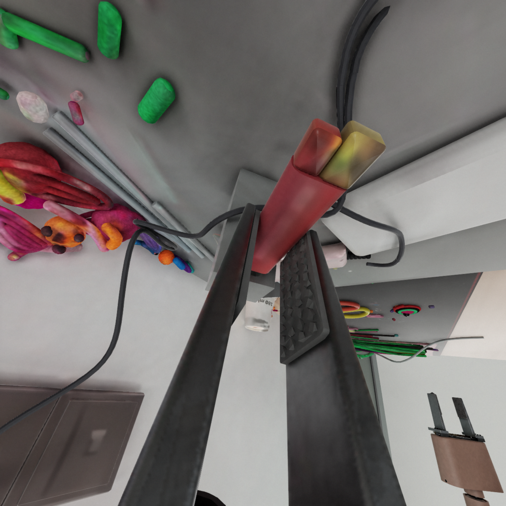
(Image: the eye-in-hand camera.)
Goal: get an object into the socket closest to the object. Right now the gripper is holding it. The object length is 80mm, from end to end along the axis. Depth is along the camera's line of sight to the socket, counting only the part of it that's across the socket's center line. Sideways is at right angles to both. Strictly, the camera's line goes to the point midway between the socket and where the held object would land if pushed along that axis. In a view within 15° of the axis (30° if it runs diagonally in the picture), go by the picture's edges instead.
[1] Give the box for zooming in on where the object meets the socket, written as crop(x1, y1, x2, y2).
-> crop(190, 160, 350, 320)
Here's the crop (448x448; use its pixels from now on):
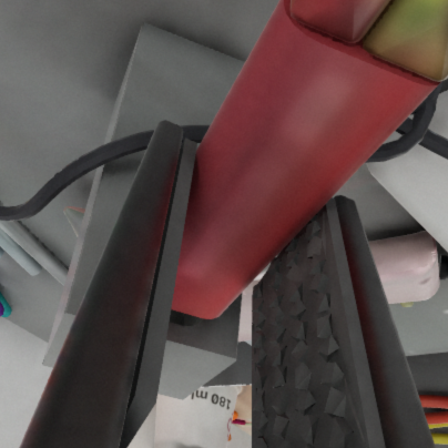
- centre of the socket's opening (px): (157, 289)
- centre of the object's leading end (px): (177, 290)
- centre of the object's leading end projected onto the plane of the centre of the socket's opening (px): (170, 298)
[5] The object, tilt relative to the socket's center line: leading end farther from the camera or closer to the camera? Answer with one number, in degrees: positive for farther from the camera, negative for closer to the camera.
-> -3
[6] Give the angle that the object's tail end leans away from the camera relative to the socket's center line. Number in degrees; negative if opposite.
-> 3
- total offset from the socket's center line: 3.4 mm
